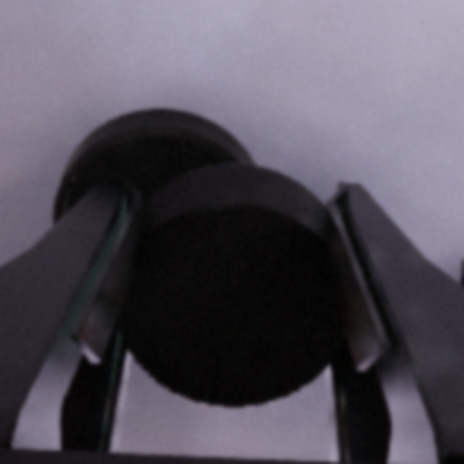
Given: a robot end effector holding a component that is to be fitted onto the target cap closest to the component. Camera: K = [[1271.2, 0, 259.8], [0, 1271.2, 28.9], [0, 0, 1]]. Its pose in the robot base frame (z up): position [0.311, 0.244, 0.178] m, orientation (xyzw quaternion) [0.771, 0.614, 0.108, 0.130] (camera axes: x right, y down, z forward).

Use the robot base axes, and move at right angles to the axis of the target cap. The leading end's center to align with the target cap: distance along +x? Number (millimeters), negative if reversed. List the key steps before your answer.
Move right ≈ -11.4 mm, along [0.31, 0.95, 0.00]
Move to the far side ≈ -1.4 mm, along [0.95, -0.31, 0.00]
x: -11.4 × 0.31 + -1.4 × 0.95 = -4.9 mm
Answer: -4.9

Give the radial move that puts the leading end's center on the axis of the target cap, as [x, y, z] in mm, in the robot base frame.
[-4.9, -10.4, 0.0]

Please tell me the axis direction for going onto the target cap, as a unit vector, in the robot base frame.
[0.00, 0.00, -1.00]

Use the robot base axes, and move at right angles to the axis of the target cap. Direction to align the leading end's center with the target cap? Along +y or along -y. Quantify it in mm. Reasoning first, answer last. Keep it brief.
Move right ≈ -11.4 mm, along [0.31, 0.95, 0.00]
Move to the far side ≈ -1.4 mm, along [0.95, -0.31, 0.00]
y: -11.4 × 0.95 + -1.4 × -0.31 = -10.4 mm
Answer: -y, 10.4 mm

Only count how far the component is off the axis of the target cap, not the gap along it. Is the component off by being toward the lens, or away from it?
Away from the lens, 1.4 mm.

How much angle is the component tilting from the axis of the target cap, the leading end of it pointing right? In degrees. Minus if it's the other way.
1

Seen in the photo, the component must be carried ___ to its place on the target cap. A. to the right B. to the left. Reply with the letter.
B

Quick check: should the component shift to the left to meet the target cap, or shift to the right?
It should shift to the left.

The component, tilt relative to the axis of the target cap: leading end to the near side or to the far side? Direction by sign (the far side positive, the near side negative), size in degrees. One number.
0

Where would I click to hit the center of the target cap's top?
(159, 225)

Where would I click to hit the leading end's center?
(235, 261)

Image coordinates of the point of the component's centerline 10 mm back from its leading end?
(233, 298)

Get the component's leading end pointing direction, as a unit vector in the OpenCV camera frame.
[0.00, -0.33, 0.94]

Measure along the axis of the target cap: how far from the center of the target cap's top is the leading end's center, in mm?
6.5 mm

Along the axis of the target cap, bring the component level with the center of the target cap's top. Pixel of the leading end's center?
(235, 239)
